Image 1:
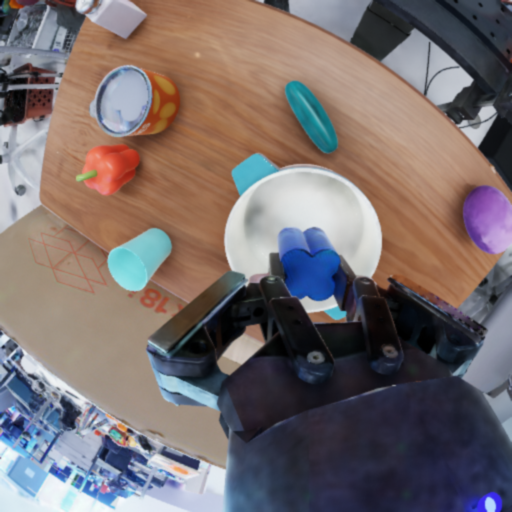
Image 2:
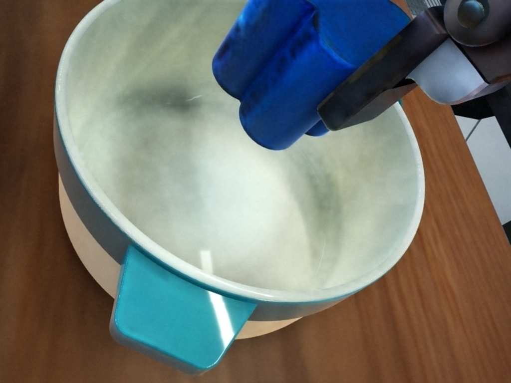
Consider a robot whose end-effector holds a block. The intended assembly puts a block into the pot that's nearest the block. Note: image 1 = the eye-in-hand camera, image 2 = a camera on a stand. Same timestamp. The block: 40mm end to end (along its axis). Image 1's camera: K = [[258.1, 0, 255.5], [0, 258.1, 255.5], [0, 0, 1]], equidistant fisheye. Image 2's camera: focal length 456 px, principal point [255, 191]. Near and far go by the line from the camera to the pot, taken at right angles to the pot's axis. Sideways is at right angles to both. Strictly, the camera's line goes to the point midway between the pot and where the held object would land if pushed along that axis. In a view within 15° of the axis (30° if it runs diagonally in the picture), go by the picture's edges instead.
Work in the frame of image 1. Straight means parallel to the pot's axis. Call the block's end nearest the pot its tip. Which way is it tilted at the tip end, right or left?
left
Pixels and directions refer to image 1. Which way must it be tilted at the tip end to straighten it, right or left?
right
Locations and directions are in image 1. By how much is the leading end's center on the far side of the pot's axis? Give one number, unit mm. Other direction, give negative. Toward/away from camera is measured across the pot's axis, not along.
-3
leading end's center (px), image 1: [301, 249]
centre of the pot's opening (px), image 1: [303, 249]
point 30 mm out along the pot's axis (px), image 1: [302, 268]
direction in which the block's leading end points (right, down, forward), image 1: [0.03, -0.43, 0.90]
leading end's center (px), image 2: [274, 93]
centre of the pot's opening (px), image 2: [264, 110]
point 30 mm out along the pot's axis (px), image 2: [306, 40]
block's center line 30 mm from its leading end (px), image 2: [331, 29]
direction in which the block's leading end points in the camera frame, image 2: [-0.46, 0.38, 0.80]
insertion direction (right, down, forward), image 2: [-0.37, 0.50, 0.79]
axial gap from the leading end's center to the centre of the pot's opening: 6 mm
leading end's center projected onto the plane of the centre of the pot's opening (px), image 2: [267, 105]
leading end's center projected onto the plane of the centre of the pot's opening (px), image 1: [301, 246]
